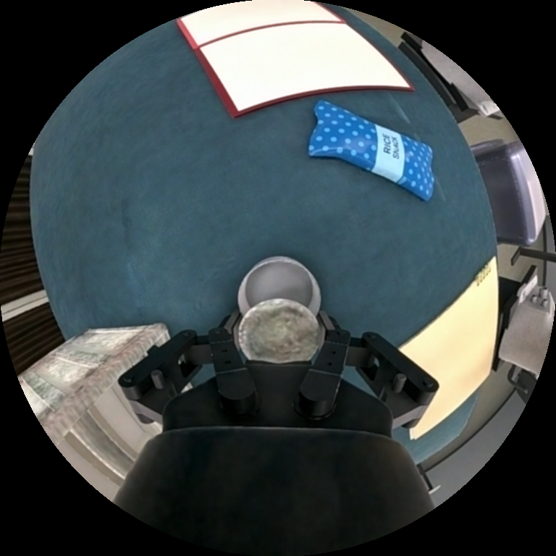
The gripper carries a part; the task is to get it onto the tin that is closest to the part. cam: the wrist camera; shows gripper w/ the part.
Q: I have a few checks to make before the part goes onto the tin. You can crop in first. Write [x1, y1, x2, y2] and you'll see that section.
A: [200, 230, 400, 430]
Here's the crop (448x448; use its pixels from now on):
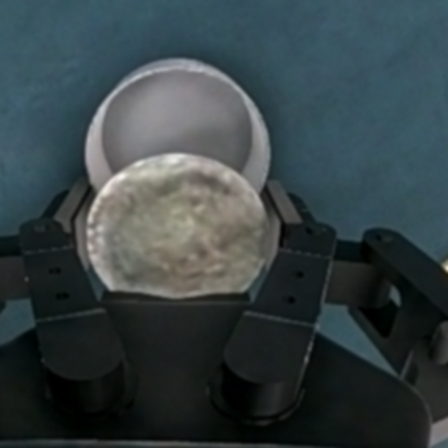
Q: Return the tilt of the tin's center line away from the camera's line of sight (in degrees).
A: 18.6
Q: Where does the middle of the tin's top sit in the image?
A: (177, 160)
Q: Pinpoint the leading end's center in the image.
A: (177, 240)
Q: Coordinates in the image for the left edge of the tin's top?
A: (84, 161)
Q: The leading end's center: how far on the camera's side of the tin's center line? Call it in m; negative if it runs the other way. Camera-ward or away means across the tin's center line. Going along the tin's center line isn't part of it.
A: -0.026
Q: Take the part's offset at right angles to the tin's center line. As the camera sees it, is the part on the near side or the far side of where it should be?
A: the far side
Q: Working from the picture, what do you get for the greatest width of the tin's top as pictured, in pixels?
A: 185
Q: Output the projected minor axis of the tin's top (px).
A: 174
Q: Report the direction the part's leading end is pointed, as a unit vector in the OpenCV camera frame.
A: [0.02, -0.20, 0.98]
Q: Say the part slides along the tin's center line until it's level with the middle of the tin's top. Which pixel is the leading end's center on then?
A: (177, 235)
